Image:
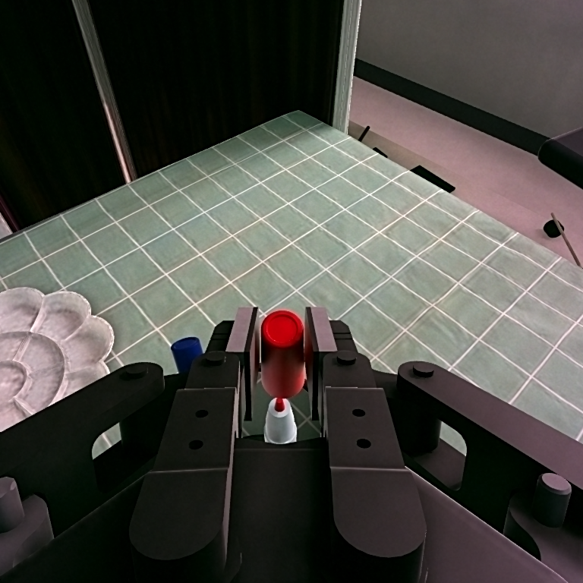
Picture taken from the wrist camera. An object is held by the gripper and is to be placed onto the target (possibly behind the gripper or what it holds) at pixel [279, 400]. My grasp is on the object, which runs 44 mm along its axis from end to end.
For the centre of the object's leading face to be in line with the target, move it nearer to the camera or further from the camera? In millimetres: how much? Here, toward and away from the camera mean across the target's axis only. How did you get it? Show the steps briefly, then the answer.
Leading end at [283, 377], target at [279, 400]
Gap along the axis ≈ 26.9 mm
Pushed straight on, it lands at [283, 408]
Its miss has a component of 8.4 px nearer to the camera
Scale that way ≈ 2.08 px/mm
Offset = 8.4 / 2.08 = 4.0 mm
Final answer: 4.0 mm further
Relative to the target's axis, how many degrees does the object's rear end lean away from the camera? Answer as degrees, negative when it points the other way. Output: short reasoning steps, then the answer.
If it were straight, the object would be seen about 29° from end-on
It's seen about 20° from end-on
Its rear end leans 29 - 20 = 9° nearer to the camera, so its leading end points further from the camera
Final answer: -9
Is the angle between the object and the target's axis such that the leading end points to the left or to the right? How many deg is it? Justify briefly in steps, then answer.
Leading end at [283, 377]
30 mm back along its center line: [282, 346]
If it were straight, that would be at [282, 334]
The difference has a component of 0.3 px to the left
At about 2.93 px/mm, that's 0.3 / 2.93 = 0.1 mm
Its rear end leans asin(0.1 / 30) = 0° that way
Final answer: 0 deg
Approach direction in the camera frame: [-0.01, 0.65, 0.76]
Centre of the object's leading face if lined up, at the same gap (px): [278, 368]
